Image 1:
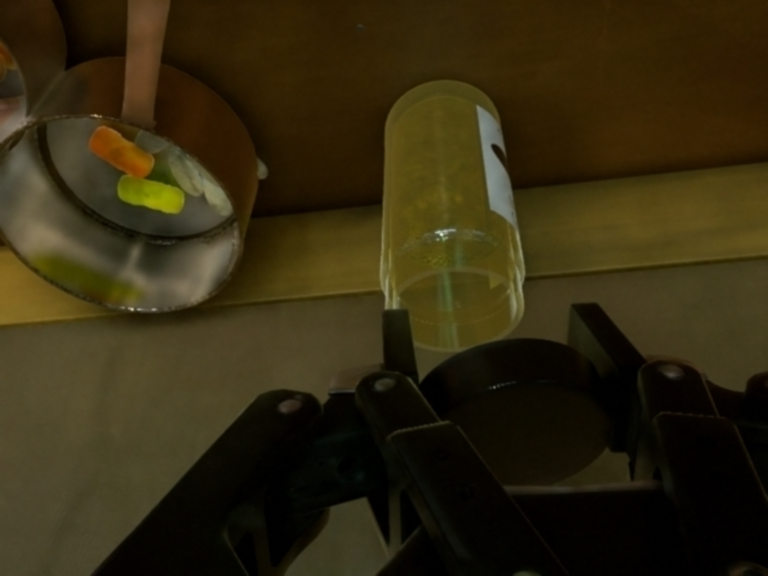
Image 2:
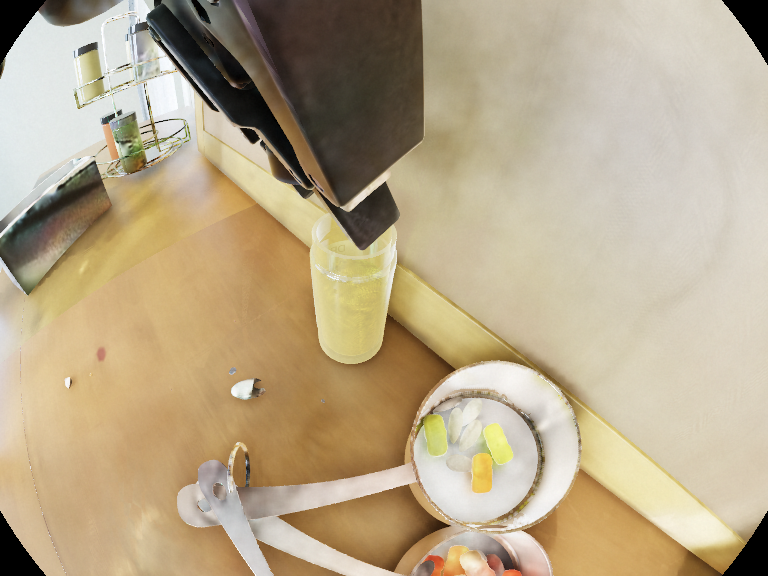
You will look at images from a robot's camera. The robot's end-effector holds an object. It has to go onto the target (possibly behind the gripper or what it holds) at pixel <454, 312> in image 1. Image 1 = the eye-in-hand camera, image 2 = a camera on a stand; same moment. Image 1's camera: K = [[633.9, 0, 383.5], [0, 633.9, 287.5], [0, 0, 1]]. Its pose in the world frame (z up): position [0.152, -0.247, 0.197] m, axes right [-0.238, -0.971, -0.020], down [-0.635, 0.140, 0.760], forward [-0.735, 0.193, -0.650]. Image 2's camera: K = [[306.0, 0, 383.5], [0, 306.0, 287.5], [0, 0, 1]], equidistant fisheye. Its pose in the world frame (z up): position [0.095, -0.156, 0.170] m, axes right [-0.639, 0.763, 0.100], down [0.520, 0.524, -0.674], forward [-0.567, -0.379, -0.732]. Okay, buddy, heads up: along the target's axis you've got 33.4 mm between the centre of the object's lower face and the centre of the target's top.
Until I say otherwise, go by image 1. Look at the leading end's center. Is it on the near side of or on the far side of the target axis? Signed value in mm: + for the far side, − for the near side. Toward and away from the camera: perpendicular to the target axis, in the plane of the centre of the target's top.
-7
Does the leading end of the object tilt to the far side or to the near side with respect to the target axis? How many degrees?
far side, 6°
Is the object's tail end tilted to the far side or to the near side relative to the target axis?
near side
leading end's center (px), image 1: (504, 401)
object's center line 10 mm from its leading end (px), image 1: (513, 437)
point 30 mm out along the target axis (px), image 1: (460, 407)
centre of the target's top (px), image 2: (354, 230)
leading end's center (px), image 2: (326, 159)
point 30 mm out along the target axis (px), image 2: (357, 170)
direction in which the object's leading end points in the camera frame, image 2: [0.04, 0.68, 0.74]
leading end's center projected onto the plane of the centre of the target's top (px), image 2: (326, 226)
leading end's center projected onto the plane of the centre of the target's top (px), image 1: (491, 292)
